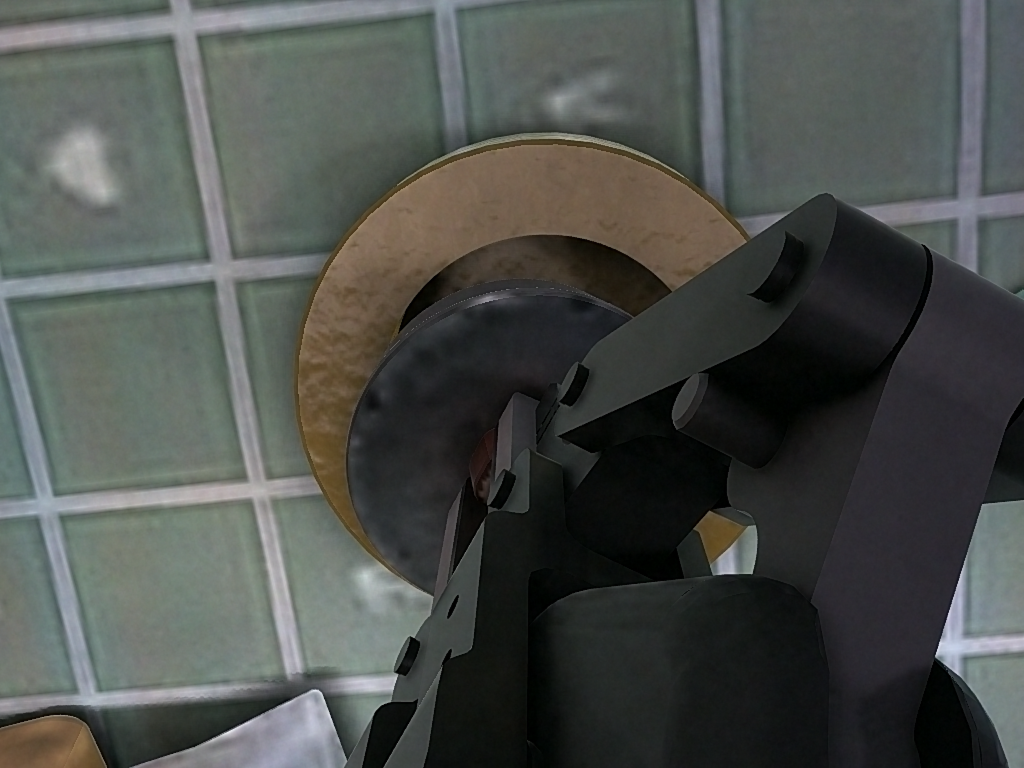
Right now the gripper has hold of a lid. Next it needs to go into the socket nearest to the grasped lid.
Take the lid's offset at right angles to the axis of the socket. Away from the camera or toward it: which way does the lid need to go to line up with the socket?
toward
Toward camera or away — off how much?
3 mm away from the camera.
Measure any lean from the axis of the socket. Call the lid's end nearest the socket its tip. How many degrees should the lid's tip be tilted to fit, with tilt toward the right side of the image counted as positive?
9°
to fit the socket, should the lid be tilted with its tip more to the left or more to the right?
right
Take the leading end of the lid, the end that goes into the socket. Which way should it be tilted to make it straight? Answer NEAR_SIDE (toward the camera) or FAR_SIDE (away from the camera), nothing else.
FAR_SIDE
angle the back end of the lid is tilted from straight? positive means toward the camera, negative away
-7°
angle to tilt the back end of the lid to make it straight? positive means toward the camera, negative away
+7°
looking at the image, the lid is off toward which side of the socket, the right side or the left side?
the left side
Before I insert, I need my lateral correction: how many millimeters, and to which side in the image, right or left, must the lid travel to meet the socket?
5 mm, right
